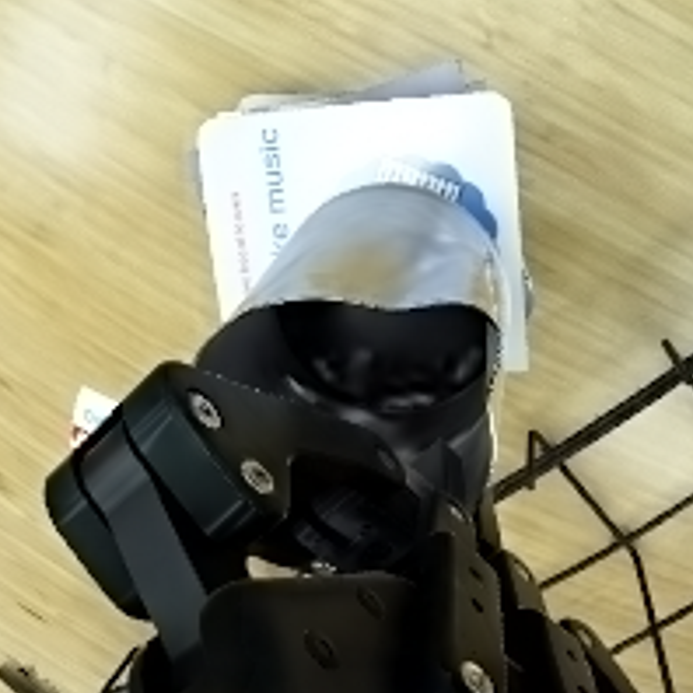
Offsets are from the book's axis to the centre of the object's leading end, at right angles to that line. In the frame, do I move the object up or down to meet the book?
up
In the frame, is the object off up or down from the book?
down
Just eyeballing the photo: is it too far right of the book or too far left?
It's too far right.
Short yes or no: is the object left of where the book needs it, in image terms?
No
